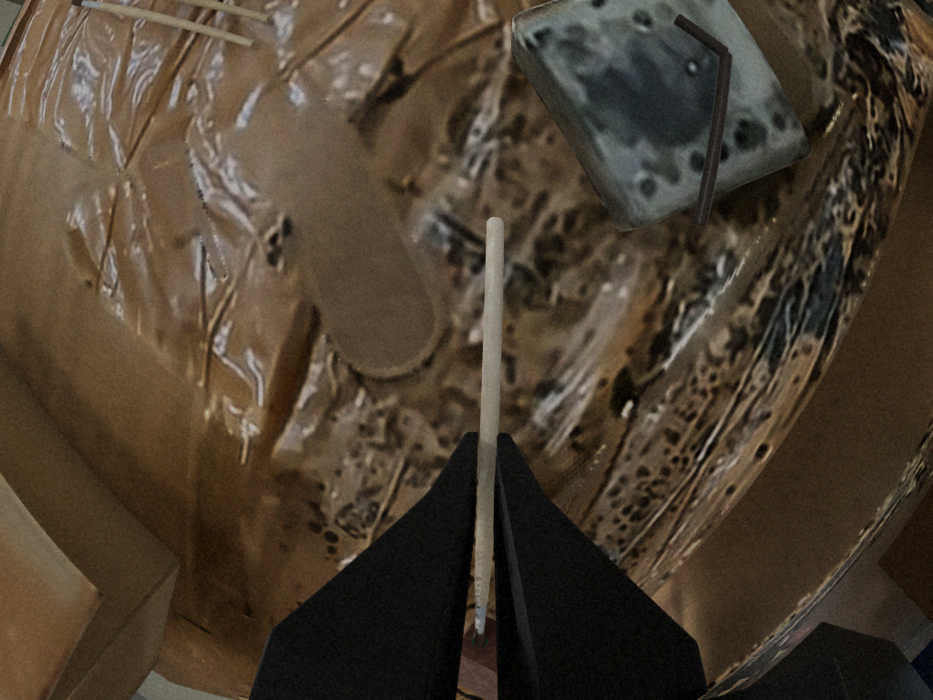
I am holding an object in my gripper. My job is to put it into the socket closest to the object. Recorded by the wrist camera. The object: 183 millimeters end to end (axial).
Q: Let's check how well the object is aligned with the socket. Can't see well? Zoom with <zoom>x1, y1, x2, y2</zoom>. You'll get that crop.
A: <zoom>410, 600, 510, 700</zoom>
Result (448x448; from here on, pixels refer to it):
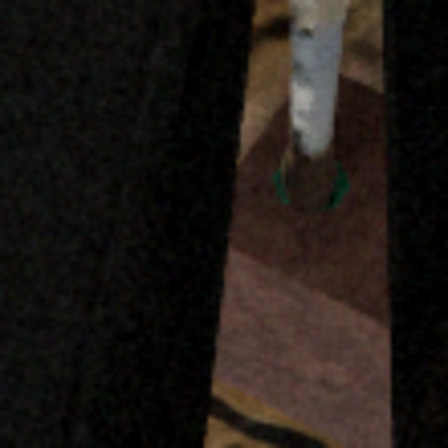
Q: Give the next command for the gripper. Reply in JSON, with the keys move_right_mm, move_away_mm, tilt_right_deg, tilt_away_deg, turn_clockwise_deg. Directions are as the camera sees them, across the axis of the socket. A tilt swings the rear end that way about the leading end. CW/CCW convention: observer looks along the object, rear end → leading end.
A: {"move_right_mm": 0.2, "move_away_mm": 2.9, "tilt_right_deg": 1, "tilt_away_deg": 2, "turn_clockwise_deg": 0}
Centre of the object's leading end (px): (307, 199)
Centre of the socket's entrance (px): (311, 181)
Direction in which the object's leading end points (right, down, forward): [0.00, 0.88, 0.47]
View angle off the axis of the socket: 25 degrees
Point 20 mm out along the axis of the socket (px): (320, 100)
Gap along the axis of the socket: 0.0015 m
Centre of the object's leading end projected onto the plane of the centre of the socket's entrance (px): (306, 204)
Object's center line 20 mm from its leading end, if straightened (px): (315, 118)
